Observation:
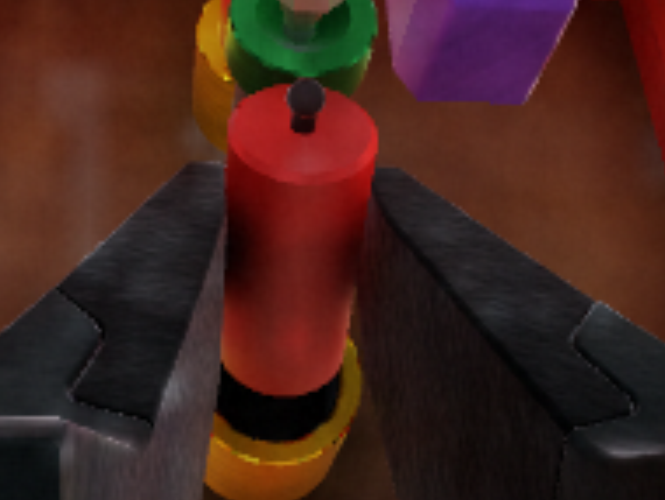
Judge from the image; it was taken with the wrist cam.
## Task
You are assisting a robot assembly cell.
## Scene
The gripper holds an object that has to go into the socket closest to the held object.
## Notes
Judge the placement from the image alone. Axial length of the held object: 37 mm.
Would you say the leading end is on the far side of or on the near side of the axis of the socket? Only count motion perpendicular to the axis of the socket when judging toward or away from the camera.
Far side

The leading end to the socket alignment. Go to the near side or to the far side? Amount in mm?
1.5 mm to the near side

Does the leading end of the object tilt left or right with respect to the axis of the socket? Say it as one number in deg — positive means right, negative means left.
6

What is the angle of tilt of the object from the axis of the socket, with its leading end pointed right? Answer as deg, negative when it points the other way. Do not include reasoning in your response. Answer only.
6

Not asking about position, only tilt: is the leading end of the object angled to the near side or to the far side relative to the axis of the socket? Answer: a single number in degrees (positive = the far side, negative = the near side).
-16

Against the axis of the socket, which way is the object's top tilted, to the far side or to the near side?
Far side
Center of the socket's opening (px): [273, 372]
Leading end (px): [280, 345]
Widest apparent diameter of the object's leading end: 128 px
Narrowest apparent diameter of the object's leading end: 103 px
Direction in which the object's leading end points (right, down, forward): [-0.03, 0.80, 0.59]
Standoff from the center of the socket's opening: 4.3 mm
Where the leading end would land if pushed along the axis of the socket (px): [276, 359]
